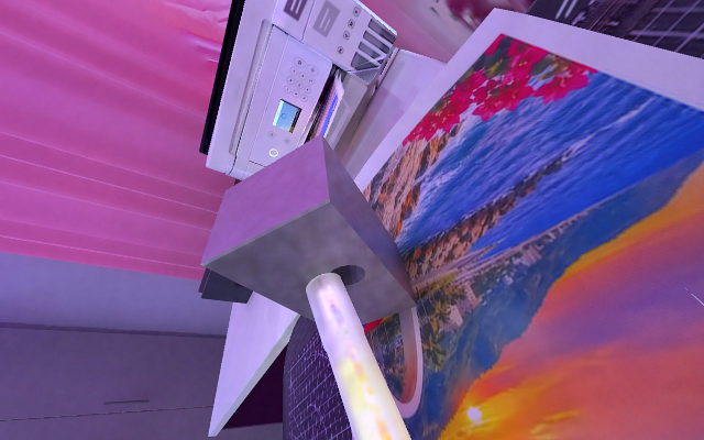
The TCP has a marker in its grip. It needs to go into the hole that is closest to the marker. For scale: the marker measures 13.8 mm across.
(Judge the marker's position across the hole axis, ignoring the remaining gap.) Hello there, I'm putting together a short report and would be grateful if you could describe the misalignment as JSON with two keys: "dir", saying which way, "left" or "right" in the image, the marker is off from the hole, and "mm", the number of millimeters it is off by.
{"dir": "left", "mm": 9.5}
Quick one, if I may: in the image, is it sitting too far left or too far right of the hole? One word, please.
left
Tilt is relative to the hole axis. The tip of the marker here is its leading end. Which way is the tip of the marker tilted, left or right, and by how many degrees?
Left, 15 degrees
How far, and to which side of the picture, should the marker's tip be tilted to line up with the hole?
15° to the right
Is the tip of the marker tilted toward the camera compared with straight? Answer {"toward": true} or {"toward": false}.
{"toward": false}
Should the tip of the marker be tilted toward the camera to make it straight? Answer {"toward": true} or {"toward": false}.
{"toward": true}
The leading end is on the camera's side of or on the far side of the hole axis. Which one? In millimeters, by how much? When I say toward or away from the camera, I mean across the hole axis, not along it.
camera's side, 1.1 mm
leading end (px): [322, 282]
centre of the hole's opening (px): [346, 275]
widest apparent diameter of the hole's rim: 37 px
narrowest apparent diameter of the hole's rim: 20 px
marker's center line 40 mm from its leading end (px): [367, 402]
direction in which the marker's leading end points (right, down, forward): [-0.39, -0.64, 0.67]
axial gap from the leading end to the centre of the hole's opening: 2.1 mm
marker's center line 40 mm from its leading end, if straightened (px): [331, 415]
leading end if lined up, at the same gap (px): [347, 280]
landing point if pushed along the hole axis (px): [322, 277]
